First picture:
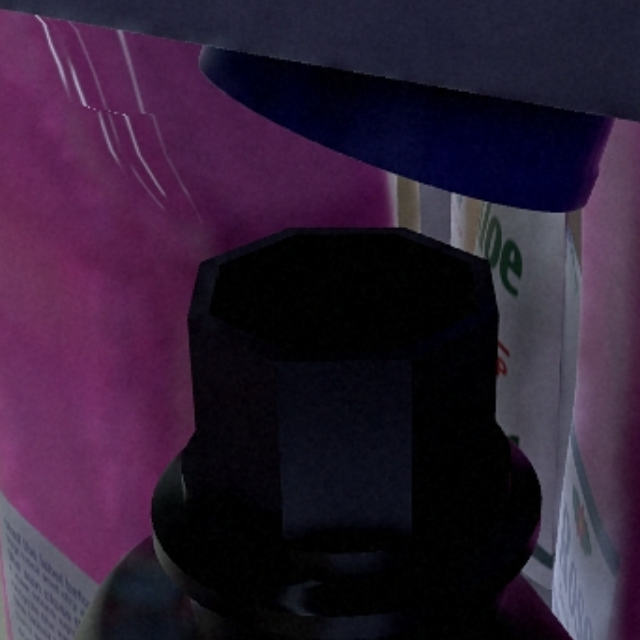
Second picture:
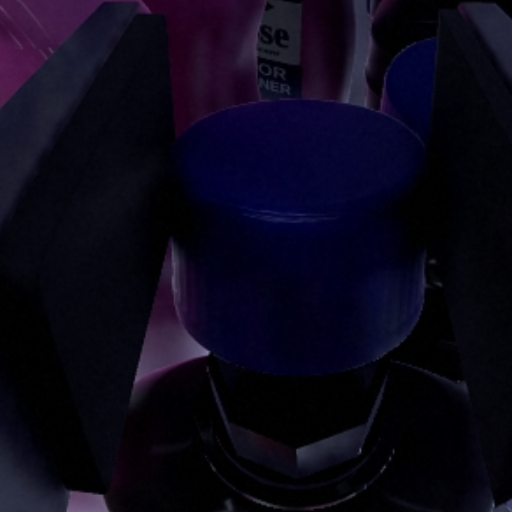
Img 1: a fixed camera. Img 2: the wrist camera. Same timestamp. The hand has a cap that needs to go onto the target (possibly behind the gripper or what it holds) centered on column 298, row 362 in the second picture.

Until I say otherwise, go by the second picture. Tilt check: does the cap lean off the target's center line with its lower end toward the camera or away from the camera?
Toward
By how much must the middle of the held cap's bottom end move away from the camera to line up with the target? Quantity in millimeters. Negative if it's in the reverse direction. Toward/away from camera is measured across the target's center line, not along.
-4
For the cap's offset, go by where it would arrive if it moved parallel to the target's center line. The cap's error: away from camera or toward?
Away from the camera.
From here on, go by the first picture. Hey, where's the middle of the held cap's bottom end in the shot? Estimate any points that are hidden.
[397, 131]
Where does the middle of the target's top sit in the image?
[347, 287]
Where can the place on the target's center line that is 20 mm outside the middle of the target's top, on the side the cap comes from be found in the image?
[343, 17]
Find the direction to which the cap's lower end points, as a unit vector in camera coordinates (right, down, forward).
[-0.36, 0.90, 0.26]
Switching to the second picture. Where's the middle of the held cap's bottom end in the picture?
[298, 291]
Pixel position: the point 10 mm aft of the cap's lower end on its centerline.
[298, 219]
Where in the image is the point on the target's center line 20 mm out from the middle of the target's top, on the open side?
[298, 281]
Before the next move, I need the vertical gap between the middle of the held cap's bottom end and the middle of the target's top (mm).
12
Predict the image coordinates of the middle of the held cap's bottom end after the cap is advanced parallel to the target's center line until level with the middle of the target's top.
[298, 335]
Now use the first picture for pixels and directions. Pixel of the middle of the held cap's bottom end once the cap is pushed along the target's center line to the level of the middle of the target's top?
[397, 278]
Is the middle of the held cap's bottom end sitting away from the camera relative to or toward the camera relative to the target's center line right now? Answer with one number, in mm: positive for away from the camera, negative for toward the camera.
2
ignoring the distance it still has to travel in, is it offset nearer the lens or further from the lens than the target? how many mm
further from the lens, 2 mm
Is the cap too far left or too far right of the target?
right
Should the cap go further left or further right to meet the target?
left
